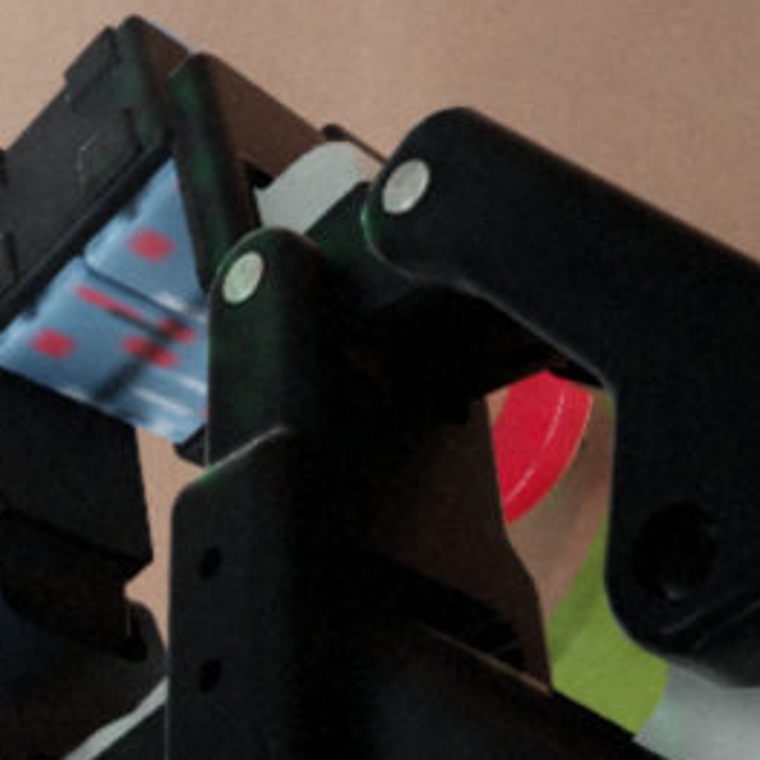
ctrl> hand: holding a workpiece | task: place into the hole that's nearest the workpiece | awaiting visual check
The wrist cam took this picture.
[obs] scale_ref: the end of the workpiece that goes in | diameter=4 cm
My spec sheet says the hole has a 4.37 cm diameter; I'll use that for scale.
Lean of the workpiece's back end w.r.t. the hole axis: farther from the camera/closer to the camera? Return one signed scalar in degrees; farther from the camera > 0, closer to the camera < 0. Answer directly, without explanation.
-18.6
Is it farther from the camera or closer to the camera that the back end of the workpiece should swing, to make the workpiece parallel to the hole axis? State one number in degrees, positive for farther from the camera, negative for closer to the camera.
18.6
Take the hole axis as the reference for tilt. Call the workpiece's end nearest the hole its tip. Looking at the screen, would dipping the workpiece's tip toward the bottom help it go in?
Yes
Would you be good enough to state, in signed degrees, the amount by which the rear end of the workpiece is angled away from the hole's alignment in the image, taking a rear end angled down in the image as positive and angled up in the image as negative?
+3.6°
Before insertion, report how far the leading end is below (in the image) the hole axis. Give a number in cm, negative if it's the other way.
-1.59
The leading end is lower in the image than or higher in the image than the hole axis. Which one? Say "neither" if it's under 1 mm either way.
higher
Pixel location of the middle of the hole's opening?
(487, 538)
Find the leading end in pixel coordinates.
(494, 417)
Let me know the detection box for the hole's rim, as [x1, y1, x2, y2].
[397, 411, 587, 673]
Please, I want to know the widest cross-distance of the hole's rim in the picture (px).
293
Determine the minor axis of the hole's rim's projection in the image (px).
138
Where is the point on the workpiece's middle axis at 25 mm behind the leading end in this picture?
(379, 355)
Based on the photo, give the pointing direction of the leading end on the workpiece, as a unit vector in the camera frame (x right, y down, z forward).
[0.67, 0.37, 0.64]
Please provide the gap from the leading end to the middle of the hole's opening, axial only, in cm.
0.94
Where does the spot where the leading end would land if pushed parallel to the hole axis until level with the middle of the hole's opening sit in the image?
(542, 448)
